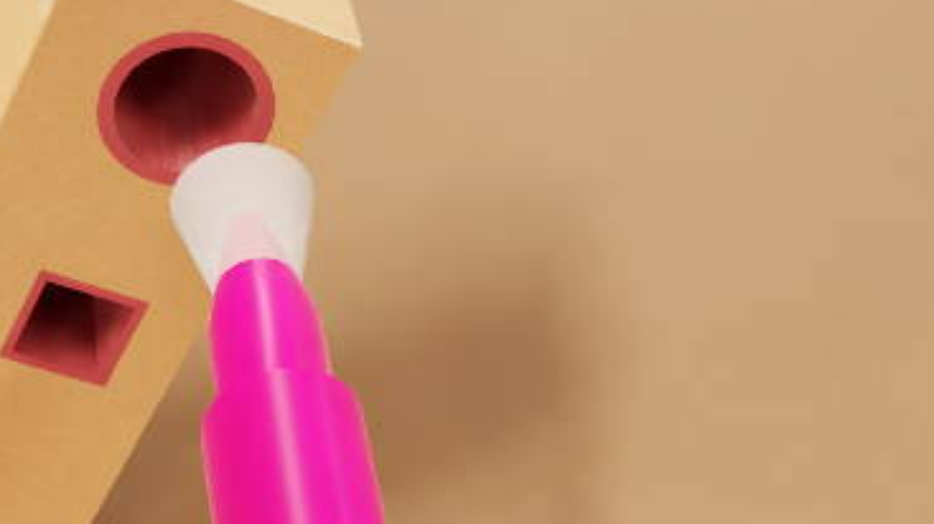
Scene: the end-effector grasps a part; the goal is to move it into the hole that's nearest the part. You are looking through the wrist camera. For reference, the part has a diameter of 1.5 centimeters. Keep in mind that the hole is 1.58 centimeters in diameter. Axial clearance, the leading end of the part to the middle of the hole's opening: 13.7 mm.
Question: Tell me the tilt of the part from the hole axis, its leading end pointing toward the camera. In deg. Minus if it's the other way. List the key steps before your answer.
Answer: Leading end at (240, 189)
30 mm back along its center line: (275, 389)
If it were straight, that would be at (273, 372)
The difference has a component of 17.9 px away from the camera
At about 8.17 px/mm, that's 17.9 / 8.17 = 2.2 mm
Its rear end leans asin(2.2 / 30) = 4° that way, so its leading end points toward the camera
Final answer: 4
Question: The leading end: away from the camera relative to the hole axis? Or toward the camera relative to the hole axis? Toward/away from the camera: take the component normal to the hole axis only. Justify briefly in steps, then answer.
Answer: Leading end at (240, 189), hole at (186, 111)
Gap along the axis ≈ 13.7 mm
Pushed straight in, it lands at (227, 118)
Its miss has a component of 14.4 px away from the camera
Scale that way ≈ 7.85 px/mm
Offset = 14.4 / 7.85 = 1.8 mm
Final answer: away
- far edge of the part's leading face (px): (248, 240)
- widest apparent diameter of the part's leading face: 135 px
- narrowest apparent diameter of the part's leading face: 105 px
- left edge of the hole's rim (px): (114, 123)
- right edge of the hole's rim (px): (258, 98)
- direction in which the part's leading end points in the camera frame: [-0.12, -0.72, 0.69]
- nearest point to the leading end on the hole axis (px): (197, 182)
